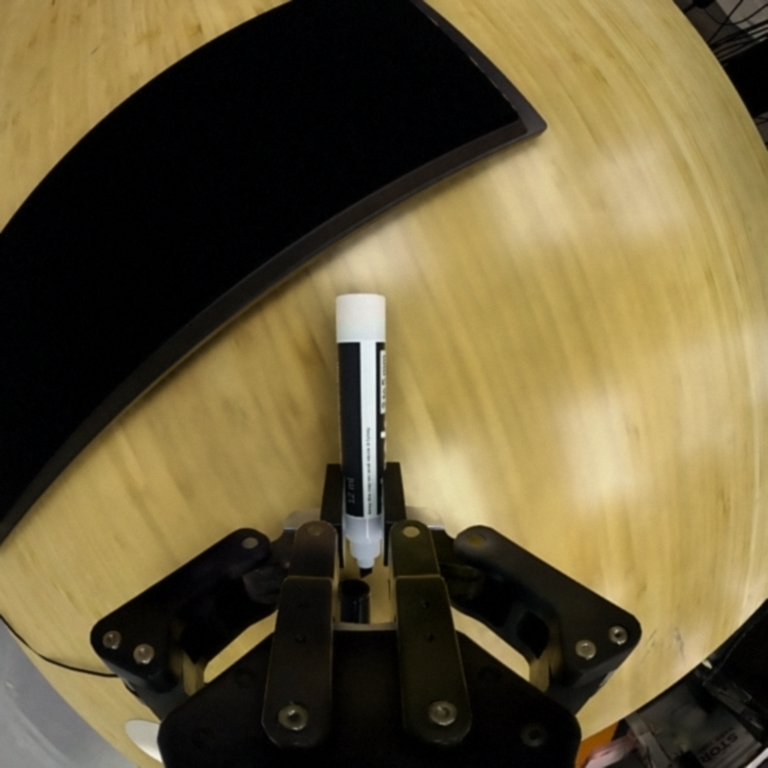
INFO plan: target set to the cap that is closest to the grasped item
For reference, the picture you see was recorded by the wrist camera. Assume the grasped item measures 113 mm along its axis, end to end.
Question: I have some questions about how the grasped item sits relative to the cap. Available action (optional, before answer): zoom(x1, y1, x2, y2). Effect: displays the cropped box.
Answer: zoom(300, 510, 420, 630)
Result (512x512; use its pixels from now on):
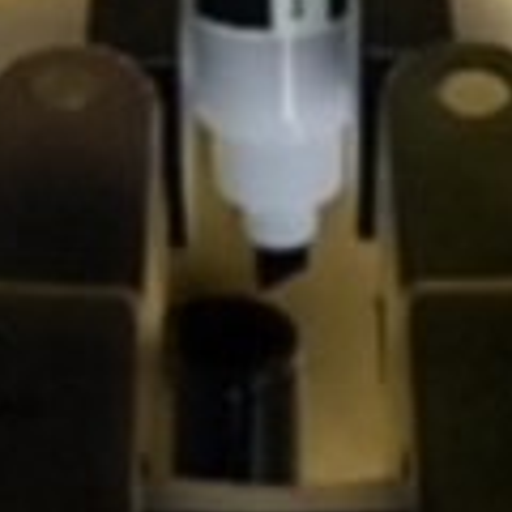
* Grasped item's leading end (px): [274, 287]
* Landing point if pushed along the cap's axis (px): [268, 364]
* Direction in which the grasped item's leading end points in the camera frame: [0.01, 1.00, 0.09]
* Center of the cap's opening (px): [227, 332]
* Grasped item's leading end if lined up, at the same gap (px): [232, 256]
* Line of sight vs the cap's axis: 53°
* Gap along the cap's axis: 10.1 mm
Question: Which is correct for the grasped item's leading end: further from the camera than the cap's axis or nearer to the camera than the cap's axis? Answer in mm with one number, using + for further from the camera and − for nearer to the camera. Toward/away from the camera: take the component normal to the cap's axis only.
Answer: -5.2
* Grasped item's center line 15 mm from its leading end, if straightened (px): [282, 161]
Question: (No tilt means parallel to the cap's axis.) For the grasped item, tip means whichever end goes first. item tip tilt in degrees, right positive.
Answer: 5
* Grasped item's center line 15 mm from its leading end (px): [269, 160]
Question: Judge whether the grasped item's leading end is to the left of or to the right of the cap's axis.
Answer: Right
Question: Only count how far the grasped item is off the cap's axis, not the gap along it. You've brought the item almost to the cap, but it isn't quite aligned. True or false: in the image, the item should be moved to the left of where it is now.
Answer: True
